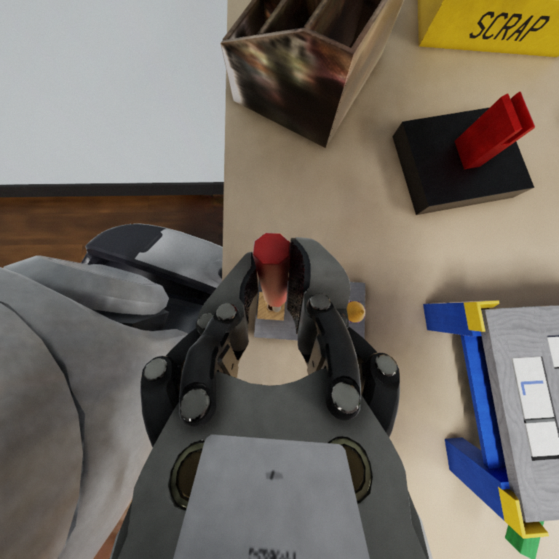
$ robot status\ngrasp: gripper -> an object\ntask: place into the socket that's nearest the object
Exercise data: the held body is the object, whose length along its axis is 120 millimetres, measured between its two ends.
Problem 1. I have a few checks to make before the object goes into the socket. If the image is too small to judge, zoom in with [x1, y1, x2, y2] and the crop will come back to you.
[230, 260, 330, 360]
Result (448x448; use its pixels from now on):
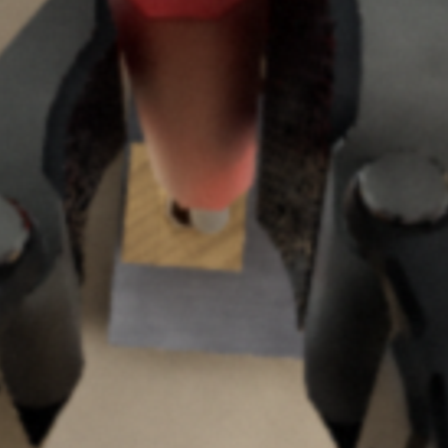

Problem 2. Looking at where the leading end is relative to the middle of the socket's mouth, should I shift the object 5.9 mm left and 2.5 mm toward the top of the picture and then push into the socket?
Not yet. Swing the object's back end 13.7° toward the bottom of the picture, pivoting on its leading end. Then make that move, and push it straight in.
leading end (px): (209, 216)
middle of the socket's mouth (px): (186, 206)
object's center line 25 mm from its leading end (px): (206, 186)
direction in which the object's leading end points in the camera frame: [0.01, 0.37, 0.93]
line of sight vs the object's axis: 14.1°
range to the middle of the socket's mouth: 23.6 cm

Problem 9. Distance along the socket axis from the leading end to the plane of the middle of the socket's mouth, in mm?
Hard to tell from nearly end-on: about 6 to 30 mm. A look from the side would help.
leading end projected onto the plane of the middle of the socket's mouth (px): (209, 216)
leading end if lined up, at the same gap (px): (183, 204)
